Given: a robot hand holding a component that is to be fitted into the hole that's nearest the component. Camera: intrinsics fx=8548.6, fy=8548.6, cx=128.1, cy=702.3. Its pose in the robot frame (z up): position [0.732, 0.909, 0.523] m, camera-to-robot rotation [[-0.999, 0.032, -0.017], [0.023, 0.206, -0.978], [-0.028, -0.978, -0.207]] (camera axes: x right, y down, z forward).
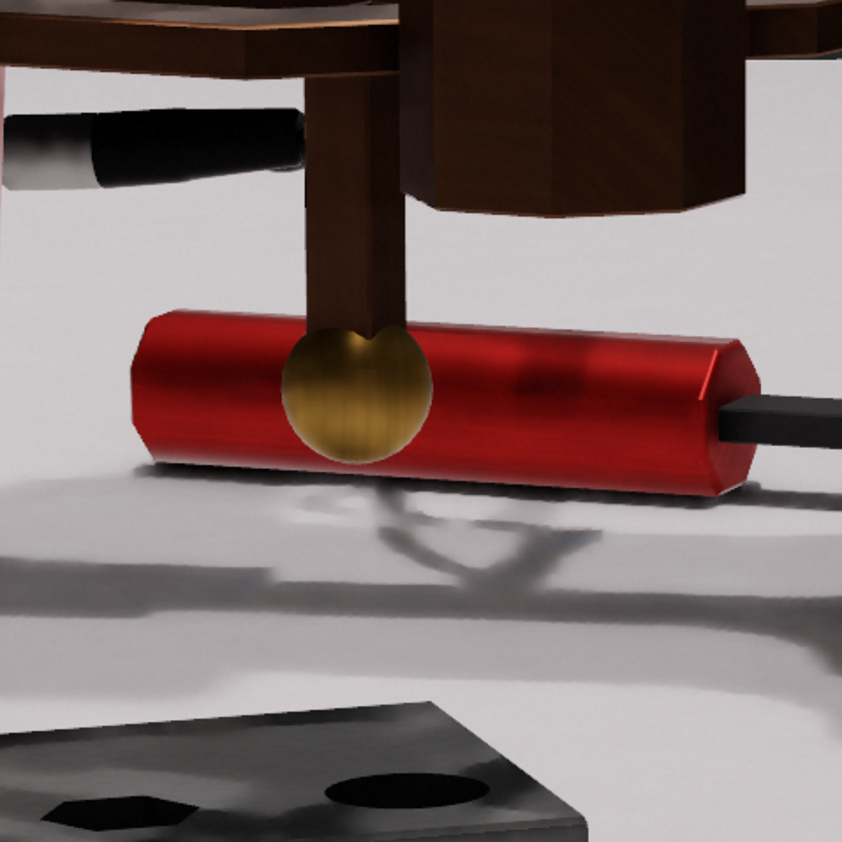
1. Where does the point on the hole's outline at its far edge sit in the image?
(406, 773)

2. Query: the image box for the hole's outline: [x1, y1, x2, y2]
[325, 772, 489, 809]

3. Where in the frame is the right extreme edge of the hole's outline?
(490, 789)

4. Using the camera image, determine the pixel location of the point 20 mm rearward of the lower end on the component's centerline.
(355, 212)

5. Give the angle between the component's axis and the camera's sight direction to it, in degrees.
81

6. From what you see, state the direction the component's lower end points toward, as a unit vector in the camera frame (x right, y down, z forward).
[0.01, 0.98, 0.19]

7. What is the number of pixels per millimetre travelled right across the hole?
12.5

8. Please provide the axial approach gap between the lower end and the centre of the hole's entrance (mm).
27

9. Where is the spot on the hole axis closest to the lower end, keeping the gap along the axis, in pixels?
(400, 459)

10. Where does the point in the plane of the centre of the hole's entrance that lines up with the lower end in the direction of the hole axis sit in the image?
(365, 794)

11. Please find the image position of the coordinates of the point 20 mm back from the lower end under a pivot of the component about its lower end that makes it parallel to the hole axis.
(351, 212)

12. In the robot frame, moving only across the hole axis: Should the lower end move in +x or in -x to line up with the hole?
-x

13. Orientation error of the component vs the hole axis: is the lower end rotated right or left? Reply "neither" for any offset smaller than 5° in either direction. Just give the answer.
neither

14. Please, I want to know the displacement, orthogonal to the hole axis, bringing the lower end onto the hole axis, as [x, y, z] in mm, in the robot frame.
[-3.4, -0.9, 0.0]

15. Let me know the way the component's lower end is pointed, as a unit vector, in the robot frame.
[0.01, 0.02, -1.00]

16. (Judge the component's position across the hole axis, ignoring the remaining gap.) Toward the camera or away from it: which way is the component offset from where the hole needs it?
Toward

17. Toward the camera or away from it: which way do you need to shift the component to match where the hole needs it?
Away

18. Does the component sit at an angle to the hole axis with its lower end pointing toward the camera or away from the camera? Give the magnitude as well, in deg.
1° toward

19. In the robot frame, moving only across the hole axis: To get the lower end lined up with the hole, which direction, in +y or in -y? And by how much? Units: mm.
1 mm -y

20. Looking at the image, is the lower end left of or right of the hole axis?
Left

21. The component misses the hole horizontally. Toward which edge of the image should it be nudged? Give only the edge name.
right
